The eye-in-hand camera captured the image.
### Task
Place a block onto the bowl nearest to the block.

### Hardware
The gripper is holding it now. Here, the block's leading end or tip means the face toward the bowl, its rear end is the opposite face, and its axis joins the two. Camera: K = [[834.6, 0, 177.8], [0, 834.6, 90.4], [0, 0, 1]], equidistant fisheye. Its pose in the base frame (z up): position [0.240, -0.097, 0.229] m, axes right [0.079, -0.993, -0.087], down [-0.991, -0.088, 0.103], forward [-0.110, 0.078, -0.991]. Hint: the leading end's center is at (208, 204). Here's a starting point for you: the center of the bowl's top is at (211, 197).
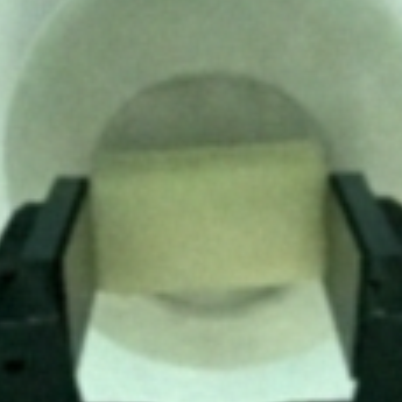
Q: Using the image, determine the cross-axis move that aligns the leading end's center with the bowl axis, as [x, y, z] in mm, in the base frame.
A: [0.3, -0.2, 0.0]
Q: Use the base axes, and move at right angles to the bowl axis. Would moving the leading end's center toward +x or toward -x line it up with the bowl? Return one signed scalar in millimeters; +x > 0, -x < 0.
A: 0.3
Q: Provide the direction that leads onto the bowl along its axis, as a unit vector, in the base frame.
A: [0.00, 0.00, -1.00]
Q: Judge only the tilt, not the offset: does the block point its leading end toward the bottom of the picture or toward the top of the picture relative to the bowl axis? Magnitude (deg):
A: 5 degrees up
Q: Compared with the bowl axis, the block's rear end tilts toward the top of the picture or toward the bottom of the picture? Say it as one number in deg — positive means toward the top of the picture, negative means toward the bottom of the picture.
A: -5
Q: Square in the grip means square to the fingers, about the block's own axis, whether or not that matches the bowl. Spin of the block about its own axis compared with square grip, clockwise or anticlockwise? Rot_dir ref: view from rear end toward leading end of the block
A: anticlockwise
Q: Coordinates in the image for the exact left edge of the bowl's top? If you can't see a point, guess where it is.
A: (88, 194)
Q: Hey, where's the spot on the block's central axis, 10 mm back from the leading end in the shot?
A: (209, 222)
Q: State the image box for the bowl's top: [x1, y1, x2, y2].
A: [89, 73, 335, 313]
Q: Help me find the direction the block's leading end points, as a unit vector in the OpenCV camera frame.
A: [0.02, -0.20, 0.98]
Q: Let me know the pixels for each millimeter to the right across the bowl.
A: 5.0
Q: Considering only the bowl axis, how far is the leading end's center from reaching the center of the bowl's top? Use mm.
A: Hard to tell from nearly end-on: about 3 to 21 mm. A side view would settle it.
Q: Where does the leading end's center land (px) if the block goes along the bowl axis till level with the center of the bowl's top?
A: (209, 198)
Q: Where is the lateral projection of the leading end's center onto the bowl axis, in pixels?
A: (209, 203)
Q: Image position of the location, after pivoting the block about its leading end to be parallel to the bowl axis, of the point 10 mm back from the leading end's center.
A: (205, 217)
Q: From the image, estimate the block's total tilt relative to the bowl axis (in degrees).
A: 7
